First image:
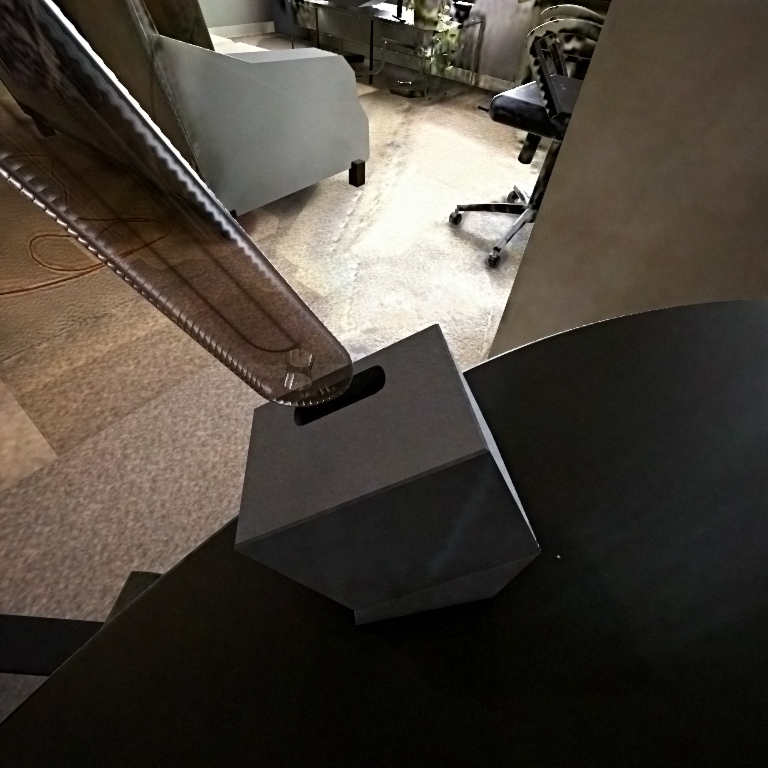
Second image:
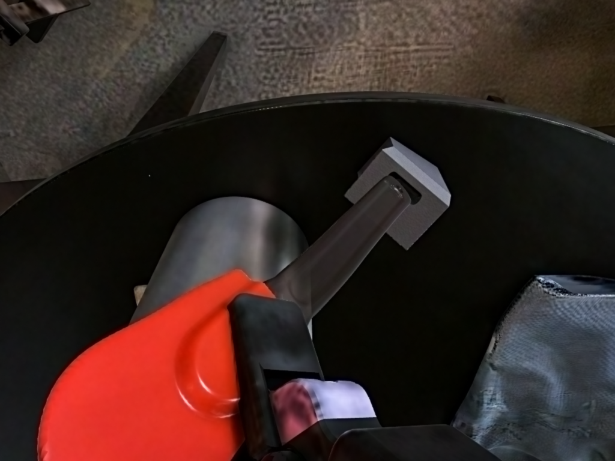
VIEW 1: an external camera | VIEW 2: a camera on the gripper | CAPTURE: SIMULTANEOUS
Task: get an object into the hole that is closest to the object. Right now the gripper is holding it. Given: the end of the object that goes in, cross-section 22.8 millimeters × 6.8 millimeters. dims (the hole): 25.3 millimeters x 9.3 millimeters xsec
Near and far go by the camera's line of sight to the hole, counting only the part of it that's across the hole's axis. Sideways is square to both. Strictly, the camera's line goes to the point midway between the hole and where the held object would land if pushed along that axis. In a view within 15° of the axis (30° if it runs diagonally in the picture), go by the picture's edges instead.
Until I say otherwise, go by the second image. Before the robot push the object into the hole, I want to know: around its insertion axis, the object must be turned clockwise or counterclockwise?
Counterclockwise

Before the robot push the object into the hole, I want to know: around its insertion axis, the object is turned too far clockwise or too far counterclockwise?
Too far clockwise
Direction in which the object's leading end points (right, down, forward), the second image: [0.38, -0.28, 0.88]
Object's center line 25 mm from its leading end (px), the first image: [255, 325]
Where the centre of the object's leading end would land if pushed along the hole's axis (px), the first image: [332, 402]

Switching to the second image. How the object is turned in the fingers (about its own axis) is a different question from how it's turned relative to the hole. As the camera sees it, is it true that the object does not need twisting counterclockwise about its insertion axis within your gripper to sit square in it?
No

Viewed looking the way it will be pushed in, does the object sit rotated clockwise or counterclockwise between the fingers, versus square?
clockwise
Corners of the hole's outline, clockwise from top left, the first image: [294, 402], [382, 361], [387, 388], [293, 430]

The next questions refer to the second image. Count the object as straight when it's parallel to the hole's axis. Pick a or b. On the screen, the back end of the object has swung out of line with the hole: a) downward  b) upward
a

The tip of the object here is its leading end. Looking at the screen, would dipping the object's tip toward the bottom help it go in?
Yes
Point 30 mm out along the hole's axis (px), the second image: [396, 194]
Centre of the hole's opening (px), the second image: [403, 188]
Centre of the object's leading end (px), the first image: [325, 394]

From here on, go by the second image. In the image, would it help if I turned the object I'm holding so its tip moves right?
No

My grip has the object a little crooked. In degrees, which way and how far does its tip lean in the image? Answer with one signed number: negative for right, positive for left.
-4°
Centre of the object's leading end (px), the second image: [399, 188]
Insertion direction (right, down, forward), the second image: [0.32, -0.21, 0.92]
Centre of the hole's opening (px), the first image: [338, 395]
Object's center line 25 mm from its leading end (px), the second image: [390, 197]
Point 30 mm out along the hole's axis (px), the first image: [258, 301]
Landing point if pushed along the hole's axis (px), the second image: [399, 188]

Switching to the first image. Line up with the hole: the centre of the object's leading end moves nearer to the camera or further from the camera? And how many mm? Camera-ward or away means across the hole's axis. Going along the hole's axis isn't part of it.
0.6 mm further
